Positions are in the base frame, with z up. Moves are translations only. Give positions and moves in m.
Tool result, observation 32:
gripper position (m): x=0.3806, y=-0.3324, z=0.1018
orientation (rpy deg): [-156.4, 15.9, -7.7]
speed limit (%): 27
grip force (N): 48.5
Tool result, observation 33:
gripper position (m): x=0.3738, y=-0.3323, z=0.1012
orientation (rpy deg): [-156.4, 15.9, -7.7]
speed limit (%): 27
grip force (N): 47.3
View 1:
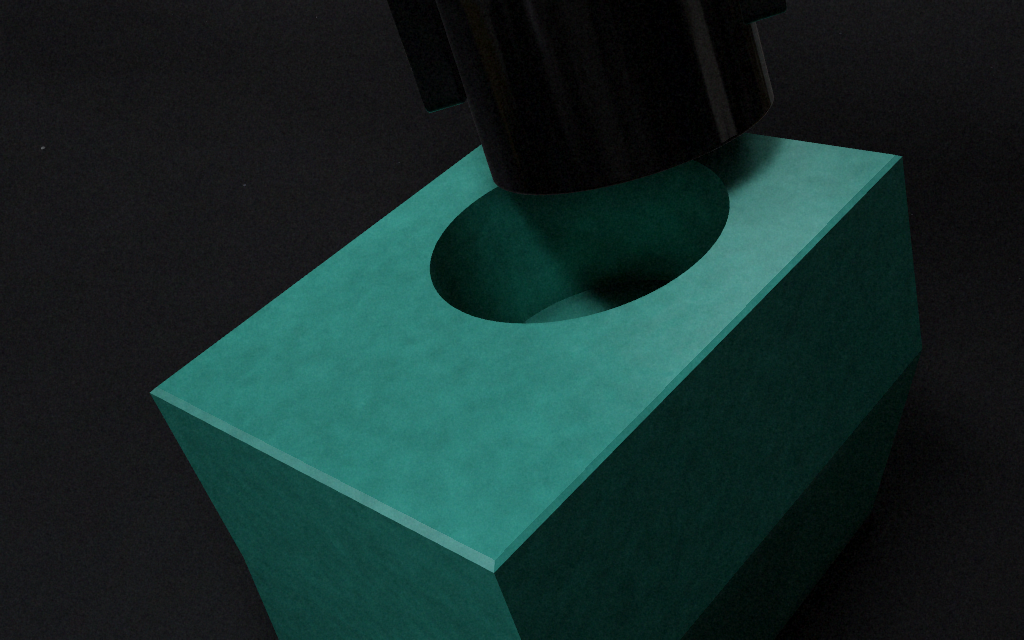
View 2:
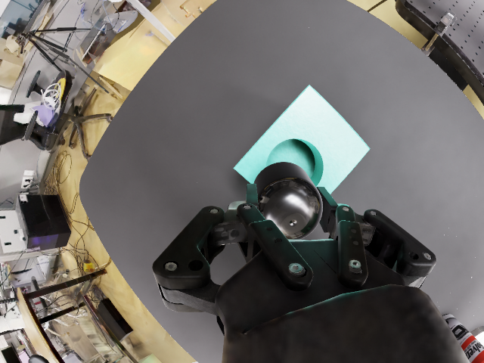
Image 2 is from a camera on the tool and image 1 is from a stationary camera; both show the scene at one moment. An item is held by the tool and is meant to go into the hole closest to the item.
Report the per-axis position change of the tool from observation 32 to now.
x=-0.0068, y=0.0001, z=-0.0006
